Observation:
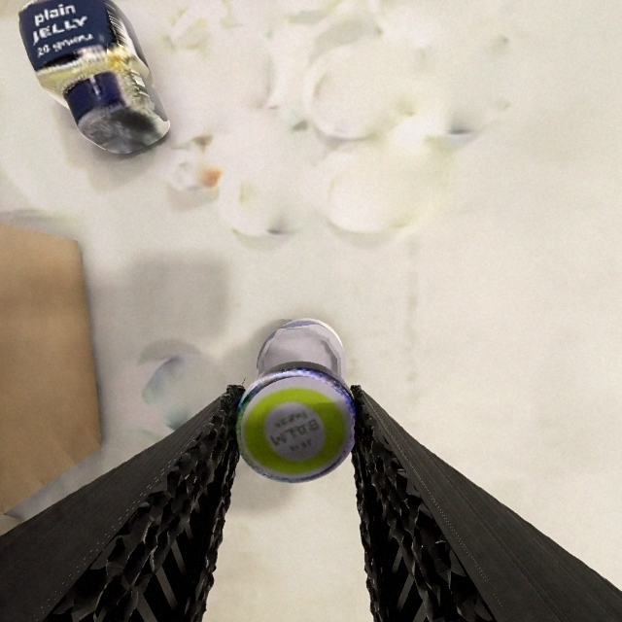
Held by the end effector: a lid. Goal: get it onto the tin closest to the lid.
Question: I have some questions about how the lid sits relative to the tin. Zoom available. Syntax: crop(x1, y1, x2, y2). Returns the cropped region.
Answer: crop(150, 220, 410, 480)
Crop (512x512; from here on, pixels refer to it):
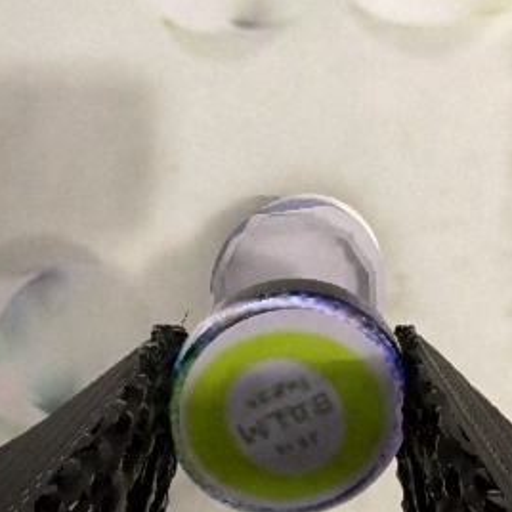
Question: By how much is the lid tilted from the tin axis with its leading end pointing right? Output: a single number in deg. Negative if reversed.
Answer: -7
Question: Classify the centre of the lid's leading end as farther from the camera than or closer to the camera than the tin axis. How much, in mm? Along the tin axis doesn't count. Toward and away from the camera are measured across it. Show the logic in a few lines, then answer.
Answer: Leading end at (289, 389), tin at (293, 296)
Gap along the axis ≈ 18.6 mm
Pushed straight on, it lands at (299, 348)
Its miss has a component of 46.9 px farther from the camera
Scale that way ≈ 4.61 px/mm
Offset = 46.9 / 4.61 = 10.2 mm
Answer: 10.2 mm farther
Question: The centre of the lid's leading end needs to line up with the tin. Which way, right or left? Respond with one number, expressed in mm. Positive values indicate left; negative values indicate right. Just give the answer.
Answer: +4.4
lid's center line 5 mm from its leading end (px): (287, 406)
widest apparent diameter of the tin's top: 167 px
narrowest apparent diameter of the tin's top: 160 px
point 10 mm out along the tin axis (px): (288, 312)
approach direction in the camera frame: [0.07, -0.06, 1.00]
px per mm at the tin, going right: 4.7
